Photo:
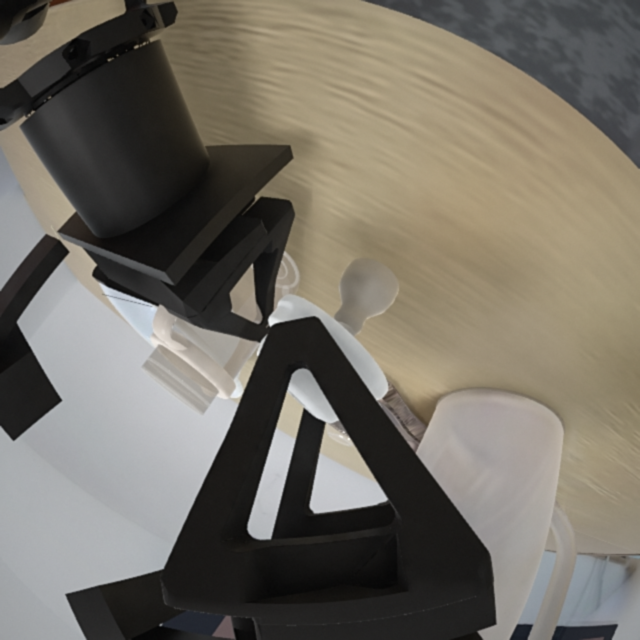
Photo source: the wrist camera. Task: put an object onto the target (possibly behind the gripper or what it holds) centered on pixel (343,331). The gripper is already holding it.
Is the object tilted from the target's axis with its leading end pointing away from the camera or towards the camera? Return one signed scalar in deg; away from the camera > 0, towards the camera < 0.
-12
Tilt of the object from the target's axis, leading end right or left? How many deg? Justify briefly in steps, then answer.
Leading end at [334, 345]
20 mm back along its center line: [296, 385]
If it were straight, that would be at [307, 390]
The difference has a component of 12.5 px left
At about 2.86 px/mm, that's 12.5 / 2.86 = 4.4 mm
Its tail end leans asin(4.4 / 20) = 13° that way, so its leading end points right
=> Right, 13 degrees
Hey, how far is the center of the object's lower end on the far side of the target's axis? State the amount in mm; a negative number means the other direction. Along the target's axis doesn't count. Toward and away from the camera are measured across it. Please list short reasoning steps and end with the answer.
Leading end at [334, 345], target at [343, 331]
Gap along the axis ≈ 8.3 mm
Pushed straight on, it lands at [344, 328]
Its miss has a component of 2.7 px towards the camera
Scale that way ≈ 1.28 px/mm
Offset = 2.7 / 1.28 = 2.1 mm
=> -2.1
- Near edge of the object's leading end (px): [342, 324]
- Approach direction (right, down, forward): [0.47, -0.74, 0.48]
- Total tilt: 17 degrees
